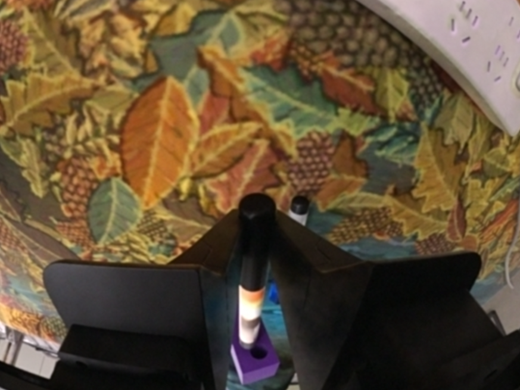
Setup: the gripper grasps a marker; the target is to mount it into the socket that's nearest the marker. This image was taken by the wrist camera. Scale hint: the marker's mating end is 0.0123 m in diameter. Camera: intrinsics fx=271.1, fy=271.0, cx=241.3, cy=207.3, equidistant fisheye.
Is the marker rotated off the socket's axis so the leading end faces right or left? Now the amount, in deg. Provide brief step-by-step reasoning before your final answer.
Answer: Leading end at (247, 342)
50 mm back along its center line: (250, 313)
If it were straight, that would be at (249, 311)
The difference has a component of 0.8 px right
At about 1.74 px/mm, that's 0.8 / 1.74 = 0.5 mm
Its back end leans asin(0.5 / 50) = 1° that way, so its leading end points left
Final answer: left, 1°
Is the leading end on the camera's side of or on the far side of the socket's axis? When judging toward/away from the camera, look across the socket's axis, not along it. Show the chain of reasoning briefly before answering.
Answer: Leading end at (247, 342), socket at (259, 350)
Gap along the axis ≈ 1.9 mm
Pushed straight in, it lands at (247, 343)
Its miss has a component of 6.5 px away from the camera
Scale that way ≈ 1.23 px/mm
Offset = 6.5 / 1.23 = 5.3 mm
Final answer: far side
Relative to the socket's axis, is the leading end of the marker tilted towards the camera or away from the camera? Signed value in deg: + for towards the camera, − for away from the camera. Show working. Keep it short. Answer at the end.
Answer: Leading end at (247, 342)
50 mm back along its center line: (250, 313)
If it were straight, that would be at (249, 311)
The difference has a component of 1.5 px towards the camera
At about 1.51 px/mm, that's 1.5 / 1.51 = 1.0 mm
Its back end leans asin(1.0 / 50) = 1° that way, so its leading end points away from the camera
Final answer: -1
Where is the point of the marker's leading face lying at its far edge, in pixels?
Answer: (248, 335)
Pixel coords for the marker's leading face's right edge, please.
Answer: (255, 343)
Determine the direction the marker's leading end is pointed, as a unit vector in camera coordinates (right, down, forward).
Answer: [-0.01, 0.75, 0.66]
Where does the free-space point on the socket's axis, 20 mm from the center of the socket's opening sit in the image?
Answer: (260, 341)
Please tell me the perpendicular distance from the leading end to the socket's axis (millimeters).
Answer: 10.2 mm
